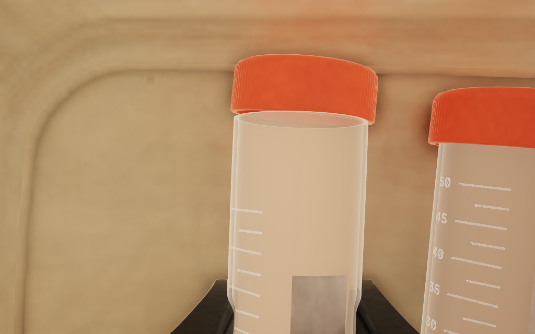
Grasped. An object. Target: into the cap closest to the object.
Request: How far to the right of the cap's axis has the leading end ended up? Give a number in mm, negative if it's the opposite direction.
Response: -0.2
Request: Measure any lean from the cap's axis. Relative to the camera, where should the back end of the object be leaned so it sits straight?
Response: Away from the camera
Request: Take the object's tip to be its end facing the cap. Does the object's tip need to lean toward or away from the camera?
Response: It needs to lean toward the camera.
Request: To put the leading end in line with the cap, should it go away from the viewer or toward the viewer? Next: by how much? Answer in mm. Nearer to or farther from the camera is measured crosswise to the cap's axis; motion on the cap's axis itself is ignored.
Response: Unclear from this view: somewhere between 8.0 mm away and 23.0 mm away. A closer look or another angle would help.
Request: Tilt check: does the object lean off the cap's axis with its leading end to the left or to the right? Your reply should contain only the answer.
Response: Left
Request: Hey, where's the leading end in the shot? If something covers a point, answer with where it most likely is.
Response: (300, 120)
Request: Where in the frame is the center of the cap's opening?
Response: (301, 118)
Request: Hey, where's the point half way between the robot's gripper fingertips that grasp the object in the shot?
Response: (291, 314)
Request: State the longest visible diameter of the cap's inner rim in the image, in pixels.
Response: 133
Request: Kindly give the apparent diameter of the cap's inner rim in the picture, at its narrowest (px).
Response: 10
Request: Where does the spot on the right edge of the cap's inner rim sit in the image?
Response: (368, 123)
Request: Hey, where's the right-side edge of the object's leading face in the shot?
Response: (367, 123)
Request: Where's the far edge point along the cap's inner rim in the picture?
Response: (301, 122)
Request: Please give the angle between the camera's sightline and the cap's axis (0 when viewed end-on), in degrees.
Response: 86
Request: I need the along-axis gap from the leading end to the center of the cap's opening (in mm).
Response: 1.3
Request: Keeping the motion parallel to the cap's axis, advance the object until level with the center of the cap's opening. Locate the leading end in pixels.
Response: (301, 114)
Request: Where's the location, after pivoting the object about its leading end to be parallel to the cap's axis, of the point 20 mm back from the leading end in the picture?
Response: (292, 209)
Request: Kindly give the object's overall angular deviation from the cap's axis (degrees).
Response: 5
